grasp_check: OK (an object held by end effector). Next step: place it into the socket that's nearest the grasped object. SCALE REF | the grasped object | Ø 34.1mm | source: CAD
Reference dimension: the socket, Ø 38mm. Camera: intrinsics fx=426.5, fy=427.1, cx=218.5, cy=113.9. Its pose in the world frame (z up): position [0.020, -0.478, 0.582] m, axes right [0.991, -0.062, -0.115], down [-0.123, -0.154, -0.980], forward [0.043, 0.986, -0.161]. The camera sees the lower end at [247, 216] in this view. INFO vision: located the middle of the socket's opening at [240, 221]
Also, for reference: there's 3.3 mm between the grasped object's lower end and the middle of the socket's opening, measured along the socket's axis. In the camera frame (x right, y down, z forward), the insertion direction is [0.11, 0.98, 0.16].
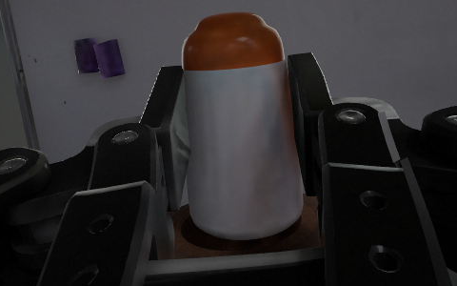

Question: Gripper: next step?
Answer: Tilt the object's tail end 3° to the far side, pivoting on its lower end. Move the object 2.2 mm left and 4.6 mm to the far side. Then guide it straight in.
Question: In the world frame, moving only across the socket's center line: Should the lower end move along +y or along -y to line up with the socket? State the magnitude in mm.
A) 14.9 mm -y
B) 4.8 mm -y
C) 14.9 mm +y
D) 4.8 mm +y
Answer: D
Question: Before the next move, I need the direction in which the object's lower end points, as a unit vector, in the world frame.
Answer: [-0.01, 0.05, -1.00]
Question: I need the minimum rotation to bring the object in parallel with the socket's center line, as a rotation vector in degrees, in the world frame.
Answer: [-3, -1, 0]
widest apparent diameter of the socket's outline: 121 px
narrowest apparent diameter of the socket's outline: 51 px
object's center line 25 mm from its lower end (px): [239, 137]
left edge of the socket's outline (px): [180, 227]
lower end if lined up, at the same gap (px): [239, 211]
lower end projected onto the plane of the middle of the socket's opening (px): [248, 226]
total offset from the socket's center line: 5.1 mm
